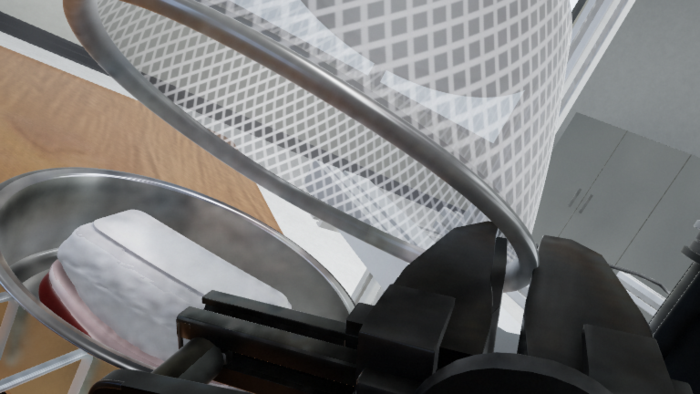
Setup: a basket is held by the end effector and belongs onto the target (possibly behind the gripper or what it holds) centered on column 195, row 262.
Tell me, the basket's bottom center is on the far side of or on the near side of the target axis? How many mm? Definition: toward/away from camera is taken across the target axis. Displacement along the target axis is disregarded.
4 mm to the near side

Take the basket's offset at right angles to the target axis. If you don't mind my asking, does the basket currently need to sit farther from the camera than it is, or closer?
farther

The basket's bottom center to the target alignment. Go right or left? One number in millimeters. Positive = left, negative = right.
12

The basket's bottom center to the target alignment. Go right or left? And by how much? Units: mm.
12 mm left

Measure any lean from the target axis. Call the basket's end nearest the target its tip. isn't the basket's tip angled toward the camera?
yes

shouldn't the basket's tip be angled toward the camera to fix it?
no

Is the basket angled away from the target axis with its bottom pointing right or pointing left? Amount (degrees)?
5° left

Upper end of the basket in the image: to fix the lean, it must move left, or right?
left

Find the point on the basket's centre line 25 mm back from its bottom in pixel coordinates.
(349, 88)

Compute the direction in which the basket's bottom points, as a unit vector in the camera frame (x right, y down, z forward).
[-0.49, 0.85, -0.20]

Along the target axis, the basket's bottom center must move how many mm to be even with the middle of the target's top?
32 mm

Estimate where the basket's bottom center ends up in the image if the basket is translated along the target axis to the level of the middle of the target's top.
(238, 291)
